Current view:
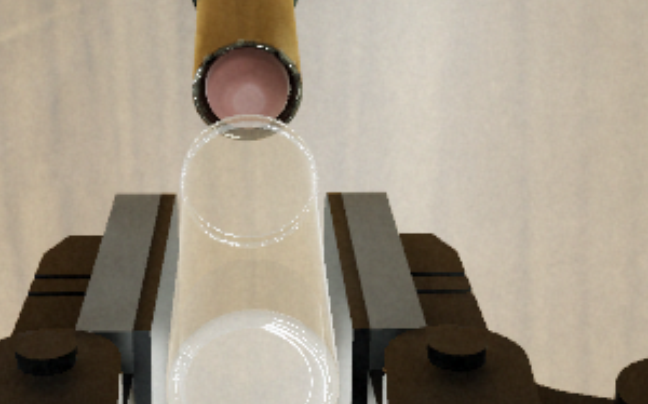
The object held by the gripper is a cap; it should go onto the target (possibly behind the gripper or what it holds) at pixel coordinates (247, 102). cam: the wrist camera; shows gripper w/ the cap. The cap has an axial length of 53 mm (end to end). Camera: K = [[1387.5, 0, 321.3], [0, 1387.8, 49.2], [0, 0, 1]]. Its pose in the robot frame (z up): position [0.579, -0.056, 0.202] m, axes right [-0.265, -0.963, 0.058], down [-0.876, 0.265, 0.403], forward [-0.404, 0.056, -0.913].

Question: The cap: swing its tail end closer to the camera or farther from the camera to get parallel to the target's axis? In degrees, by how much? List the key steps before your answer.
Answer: If it were straight, the cap would be seen about 29° from end-on
It's seen about 24° from end-on
Its tail end leans 29 - 24 = 5° closer to the camera, so its leading end points farther from the camera
Answer: farther, 5°
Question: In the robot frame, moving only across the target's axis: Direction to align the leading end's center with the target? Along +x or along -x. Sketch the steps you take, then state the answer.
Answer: Move right ≈ 0.0 mm, along [-0.27, -0.96, 0.00]
Move farther from the camera ≈ -9.6 mm, along [-0.96, 0.27, 0.00]
x: 0.0 × -0.27 + -9.6 × -0.96 = 9.2 mm
Answer: +x
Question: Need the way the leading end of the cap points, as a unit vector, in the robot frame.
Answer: [-0.09, 0.02, -1.00]
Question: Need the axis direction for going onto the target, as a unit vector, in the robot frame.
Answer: [0.00, 0.00, -1.00]
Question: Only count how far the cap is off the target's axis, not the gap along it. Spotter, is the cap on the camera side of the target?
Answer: No
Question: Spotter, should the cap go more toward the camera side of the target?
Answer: Yes
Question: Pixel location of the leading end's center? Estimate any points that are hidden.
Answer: [249, 176]
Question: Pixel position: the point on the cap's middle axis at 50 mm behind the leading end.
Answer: [252, 376]
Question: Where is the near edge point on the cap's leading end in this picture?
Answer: [247, 113]
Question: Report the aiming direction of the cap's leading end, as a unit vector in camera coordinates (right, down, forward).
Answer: [-0.06, -0.31, 0.95]
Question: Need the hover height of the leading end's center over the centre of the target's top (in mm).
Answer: 3.0 mm
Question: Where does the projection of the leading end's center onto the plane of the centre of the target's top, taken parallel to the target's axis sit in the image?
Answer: [248, 165]
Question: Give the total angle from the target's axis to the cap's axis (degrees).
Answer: 5°
